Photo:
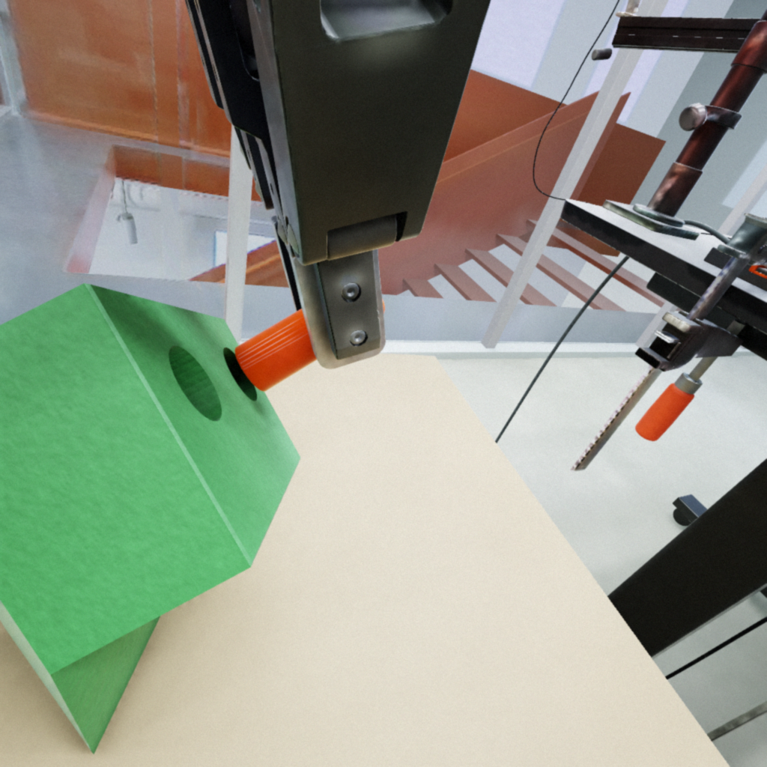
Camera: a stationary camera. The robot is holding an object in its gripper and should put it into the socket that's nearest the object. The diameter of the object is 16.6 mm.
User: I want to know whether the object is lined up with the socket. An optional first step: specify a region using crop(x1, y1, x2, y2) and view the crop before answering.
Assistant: crop(210, 280, 350, 420)
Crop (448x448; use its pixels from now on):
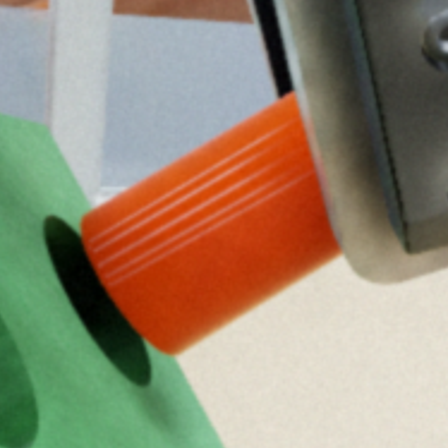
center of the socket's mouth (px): [99, 301]
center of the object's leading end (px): [129, 287]
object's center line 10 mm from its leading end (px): [214, 235]
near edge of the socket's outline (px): [76, 313]
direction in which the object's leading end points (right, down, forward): [-0.86, 0.51, 0.00]
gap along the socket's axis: 3.2 mm
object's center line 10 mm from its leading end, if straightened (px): [218, 241]
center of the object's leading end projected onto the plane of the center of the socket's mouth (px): [100, 302]

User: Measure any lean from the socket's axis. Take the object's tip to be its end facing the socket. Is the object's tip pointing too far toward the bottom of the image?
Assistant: Yes

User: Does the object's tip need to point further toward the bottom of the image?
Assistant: No

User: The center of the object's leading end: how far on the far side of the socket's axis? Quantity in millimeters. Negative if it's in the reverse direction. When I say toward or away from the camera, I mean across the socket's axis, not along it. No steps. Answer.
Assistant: 0.0

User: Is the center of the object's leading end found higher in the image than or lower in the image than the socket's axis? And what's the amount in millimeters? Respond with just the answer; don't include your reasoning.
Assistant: 0.1 mm lower
